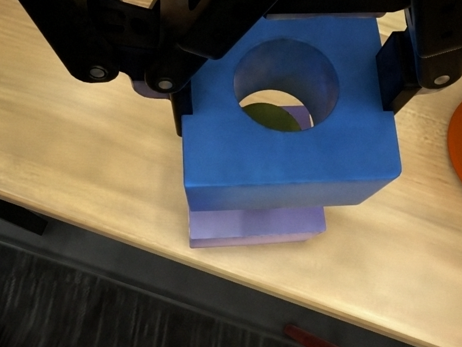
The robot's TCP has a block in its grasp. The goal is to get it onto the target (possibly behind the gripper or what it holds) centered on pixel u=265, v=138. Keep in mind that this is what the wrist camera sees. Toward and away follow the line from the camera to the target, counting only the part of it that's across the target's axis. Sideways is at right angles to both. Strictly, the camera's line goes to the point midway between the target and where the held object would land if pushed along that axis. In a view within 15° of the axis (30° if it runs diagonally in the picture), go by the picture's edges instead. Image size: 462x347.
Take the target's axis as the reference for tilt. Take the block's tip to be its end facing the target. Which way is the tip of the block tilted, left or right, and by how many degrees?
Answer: Right, 3 degrees

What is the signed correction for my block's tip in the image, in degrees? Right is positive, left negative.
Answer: -3°

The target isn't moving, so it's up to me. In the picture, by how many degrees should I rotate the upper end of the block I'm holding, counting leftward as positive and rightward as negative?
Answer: -3°

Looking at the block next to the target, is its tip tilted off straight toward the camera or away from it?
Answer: Its tip is tilted off away from the camera.

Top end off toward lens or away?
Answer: toward

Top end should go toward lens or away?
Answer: away

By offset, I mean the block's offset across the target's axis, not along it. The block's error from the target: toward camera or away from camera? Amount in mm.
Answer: Away from camera, 1.7 mm.

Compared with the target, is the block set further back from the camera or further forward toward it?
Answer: Further back
